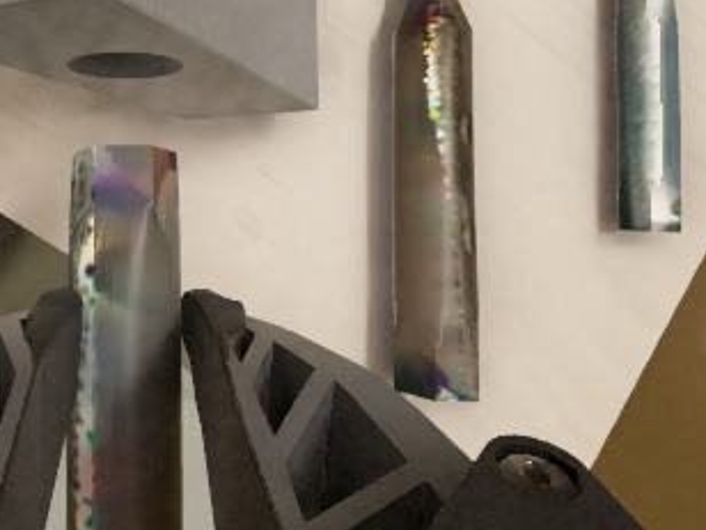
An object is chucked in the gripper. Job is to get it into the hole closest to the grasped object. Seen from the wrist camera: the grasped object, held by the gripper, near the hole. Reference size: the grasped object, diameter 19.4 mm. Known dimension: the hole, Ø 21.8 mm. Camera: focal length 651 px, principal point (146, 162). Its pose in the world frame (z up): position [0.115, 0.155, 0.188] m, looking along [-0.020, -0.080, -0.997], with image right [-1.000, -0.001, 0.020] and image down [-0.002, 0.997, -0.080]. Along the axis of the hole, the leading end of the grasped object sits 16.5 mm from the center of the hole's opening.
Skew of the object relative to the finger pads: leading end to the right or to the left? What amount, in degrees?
Left, 1 degree

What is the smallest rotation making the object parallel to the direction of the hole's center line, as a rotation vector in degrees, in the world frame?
[-3, 0, 0]

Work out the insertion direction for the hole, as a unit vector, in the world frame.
[0.00, -1.00, 0.00]

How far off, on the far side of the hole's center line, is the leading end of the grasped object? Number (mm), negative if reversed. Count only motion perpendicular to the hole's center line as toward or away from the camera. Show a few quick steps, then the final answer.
Leading end at (124, 152), hole at (124, 66)
Gap along the axis ≈ 16.5 mm
Pushed straight in, it lands at (125, 59)
Its miss has a component of 7.2 px nearer to the camera
Scale that way ≈ 1.28 px/mm
Offset = 7.2 / 1.28 = 5.6 mm
Answer: -5.6

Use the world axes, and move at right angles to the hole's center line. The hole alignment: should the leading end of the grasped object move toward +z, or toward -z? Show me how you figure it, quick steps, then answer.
Move to the right ≈ -0.1 mm, along [-1.00, 0.00, -0.01]
Move further from the camera ≈ 5.6 mm, along [0.01, 0.00, -1.00]
z: -0.1 × -0.01 + 5.6 × -1.0 = -5.6 mm
Answer: -z

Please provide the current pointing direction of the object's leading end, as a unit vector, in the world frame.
[0.00, -1.00, -0.05]

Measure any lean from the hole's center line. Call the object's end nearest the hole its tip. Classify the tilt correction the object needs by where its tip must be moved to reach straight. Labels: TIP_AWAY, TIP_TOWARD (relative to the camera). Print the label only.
TIP_TOWARD

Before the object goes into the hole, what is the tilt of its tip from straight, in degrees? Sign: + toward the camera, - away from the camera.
-3°

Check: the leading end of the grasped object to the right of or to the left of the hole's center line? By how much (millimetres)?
Right, 0.1 mm
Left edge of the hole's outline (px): (65, 66)
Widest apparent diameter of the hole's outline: 117 px
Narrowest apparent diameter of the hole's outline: 27 px
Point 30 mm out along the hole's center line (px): (124, 229)
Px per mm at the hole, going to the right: 5.4
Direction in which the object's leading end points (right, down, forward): [-0.01, -0.99, 0.13]
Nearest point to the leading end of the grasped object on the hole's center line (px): (124, 155)
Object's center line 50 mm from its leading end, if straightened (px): (123, 446)
